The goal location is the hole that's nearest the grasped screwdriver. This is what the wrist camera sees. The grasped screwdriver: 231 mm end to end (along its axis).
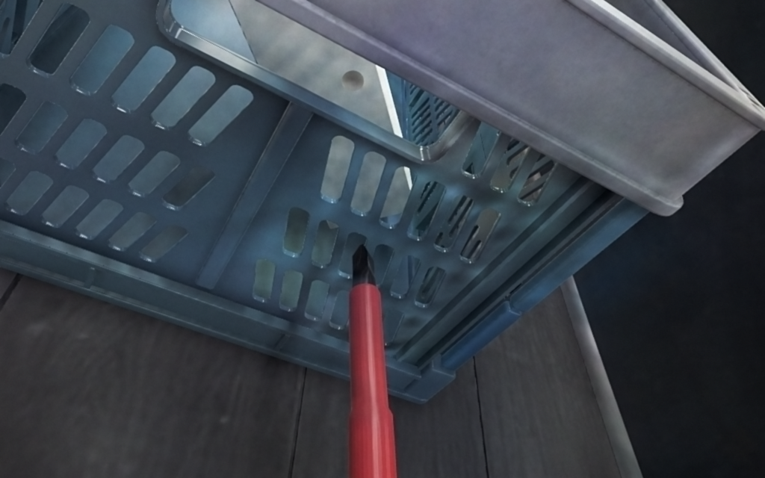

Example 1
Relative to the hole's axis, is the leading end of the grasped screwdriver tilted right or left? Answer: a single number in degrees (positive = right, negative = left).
+0.8
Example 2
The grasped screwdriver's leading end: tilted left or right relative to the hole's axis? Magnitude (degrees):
right, 0.8 deg
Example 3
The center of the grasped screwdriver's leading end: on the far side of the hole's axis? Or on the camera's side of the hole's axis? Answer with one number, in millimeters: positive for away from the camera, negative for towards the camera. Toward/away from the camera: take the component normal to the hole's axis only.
-2
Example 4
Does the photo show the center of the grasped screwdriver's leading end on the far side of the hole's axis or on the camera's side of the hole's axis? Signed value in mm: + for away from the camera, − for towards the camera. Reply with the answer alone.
-2
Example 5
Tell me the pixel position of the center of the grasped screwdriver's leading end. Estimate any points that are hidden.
[362, 245]
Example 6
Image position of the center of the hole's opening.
[352, 81]
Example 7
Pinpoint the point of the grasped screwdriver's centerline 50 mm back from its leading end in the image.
[370, 434]
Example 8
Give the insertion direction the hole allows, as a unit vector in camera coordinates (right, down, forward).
[-0.07, -0.72, 0.69]
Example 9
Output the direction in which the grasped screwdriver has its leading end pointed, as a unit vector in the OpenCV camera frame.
[-0.06, -0.72, 0.69]
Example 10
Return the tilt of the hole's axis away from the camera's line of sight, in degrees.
30.0 deg
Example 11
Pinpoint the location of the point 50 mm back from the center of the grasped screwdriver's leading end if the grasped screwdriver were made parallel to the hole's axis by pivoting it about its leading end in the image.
[373, 433]
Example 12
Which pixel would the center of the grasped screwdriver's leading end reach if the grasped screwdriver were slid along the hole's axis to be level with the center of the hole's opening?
[352, 75]
